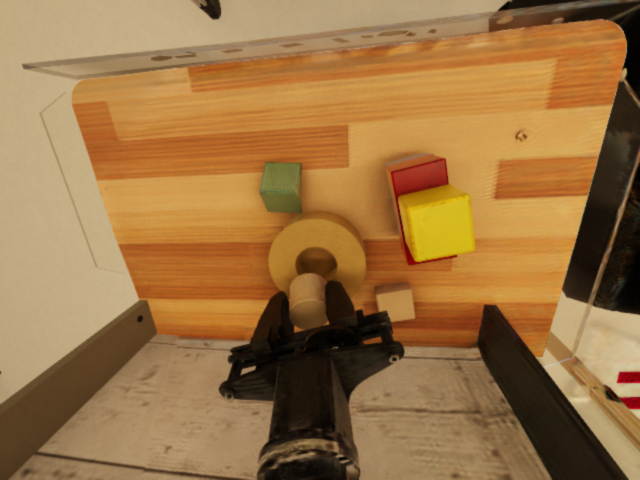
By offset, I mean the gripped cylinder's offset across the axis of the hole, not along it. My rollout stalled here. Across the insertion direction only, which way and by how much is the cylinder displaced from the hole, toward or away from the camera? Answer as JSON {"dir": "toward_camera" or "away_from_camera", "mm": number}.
{"dir": "away_from_camera", "mm": 15}
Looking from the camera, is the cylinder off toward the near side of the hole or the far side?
Far side
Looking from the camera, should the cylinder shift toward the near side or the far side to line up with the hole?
Near side
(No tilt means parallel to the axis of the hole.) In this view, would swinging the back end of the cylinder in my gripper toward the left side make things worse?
No
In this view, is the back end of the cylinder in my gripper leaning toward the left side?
No
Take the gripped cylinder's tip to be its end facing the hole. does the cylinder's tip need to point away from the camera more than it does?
yes
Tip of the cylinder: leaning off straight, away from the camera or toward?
Toward
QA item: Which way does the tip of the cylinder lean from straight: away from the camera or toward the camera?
The tip leans 8° toward the camera.
